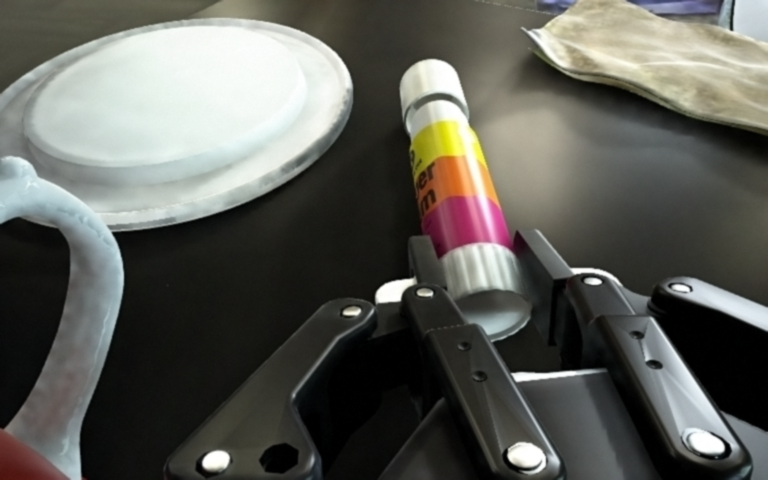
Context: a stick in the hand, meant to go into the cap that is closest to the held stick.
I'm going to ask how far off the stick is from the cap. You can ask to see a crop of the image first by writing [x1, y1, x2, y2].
[280, 50, 540, 310]
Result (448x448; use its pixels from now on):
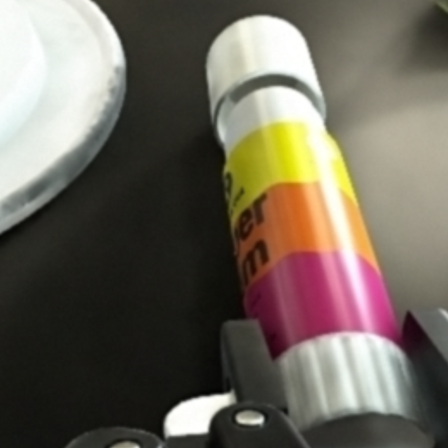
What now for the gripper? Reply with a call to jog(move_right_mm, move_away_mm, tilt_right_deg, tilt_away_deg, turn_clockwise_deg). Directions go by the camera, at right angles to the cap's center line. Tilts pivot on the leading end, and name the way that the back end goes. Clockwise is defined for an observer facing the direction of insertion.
jog(-0.2, 2.1, -1, 0, 0)
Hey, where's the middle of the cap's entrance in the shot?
(269, 120)
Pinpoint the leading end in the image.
(270, 125)
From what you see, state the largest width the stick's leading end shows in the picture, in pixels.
92 px
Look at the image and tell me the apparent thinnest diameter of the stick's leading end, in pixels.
76 px
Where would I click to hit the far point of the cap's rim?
(277, 161)
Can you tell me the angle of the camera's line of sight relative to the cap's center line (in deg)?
35 degrees
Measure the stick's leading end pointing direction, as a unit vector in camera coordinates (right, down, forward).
[-0.07, -0.72, 0.69]
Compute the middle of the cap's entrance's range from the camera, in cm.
24.4 cm
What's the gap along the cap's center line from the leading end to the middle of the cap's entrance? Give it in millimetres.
5.7 mm
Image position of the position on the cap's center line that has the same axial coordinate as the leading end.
(271, 132)
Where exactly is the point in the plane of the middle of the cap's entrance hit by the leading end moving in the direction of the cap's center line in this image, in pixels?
(268, 113)
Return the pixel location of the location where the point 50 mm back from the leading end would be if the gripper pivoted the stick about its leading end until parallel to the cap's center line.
(297, 253)
